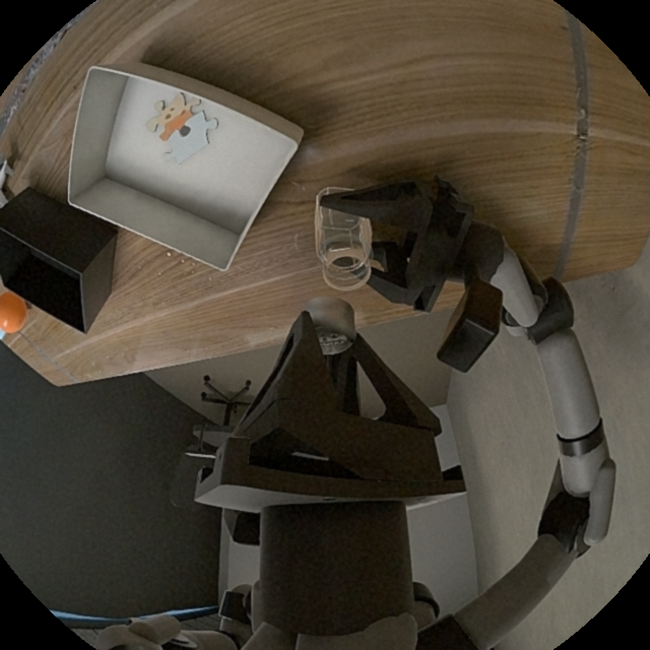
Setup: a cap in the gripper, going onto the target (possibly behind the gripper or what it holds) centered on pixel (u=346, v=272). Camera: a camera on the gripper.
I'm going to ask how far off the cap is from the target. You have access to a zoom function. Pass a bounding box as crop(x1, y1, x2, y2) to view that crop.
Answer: crop(250, 210, 400, 360)
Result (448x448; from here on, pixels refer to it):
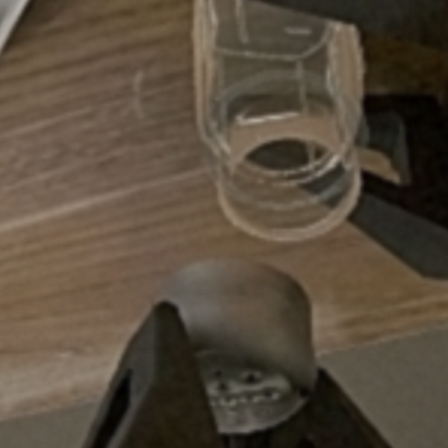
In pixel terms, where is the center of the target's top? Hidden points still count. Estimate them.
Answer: [289, 187]
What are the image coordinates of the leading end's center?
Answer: [231, 313]
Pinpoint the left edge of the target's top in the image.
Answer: [216, 192]
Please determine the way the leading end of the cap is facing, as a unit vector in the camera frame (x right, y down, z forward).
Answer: [0.04, -0.79, 0.62]
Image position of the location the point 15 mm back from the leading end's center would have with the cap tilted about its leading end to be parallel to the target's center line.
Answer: [232, 370]
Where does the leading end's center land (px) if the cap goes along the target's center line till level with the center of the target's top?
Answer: [230, 254]
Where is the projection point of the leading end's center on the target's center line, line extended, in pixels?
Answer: [295, 246]
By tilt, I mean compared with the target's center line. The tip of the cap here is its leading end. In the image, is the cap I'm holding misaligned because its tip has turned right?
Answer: Yes
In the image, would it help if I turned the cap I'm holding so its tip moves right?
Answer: No
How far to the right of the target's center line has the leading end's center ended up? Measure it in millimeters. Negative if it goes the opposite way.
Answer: -13.5
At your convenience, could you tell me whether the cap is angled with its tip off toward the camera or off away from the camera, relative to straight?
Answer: Toward
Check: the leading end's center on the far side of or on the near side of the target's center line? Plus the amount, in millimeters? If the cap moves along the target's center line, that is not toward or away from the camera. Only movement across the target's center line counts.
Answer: 17.8 mm to the far side
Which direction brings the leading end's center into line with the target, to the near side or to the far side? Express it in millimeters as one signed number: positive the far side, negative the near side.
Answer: -17.8
